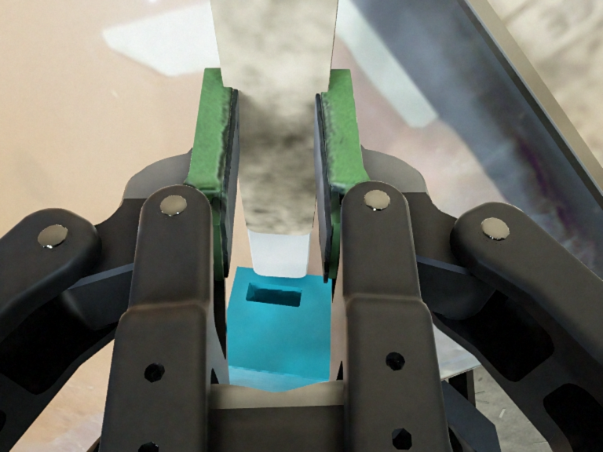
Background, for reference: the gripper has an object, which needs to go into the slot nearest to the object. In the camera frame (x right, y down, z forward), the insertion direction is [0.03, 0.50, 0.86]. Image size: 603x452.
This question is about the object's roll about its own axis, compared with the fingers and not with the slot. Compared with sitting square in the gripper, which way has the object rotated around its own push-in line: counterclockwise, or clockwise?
It has rotated clockwise, by 5 degrees.

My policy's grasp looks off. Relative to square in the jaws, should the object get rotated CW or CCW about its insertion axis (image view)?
CCW

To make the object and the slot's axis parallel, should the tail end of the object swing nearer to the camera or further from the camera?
further

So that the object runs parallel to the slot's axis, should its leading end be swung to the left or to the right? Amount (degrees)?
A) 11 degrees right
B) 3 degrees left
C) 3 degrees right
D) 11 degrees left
C

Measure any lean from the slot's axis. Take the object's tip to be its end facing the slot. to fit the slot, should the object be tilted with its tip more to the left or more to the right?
right
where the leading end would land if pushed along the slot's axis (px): (281, 272)
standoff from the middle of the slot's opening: 4.3 mm

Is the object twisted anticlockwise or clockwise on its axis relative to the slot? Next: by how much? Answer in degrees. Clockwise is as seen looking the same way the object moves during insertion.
anticlockwise, 5 degrees

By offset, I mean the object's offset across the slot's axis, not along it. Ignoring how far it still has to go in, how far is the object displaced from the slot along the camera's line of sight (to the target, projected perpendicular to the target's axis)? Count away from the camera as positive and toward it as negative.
+9.4 mm
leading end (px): (281, 268)
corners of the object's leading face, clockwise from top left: (259, 259), (304, 262), (303, 278), (257, 275)
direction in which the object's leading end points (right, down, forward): [-0.03, 0.49, 0.87]
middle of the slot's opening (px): (273, 294)
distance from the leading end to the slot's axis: 10.7 mm
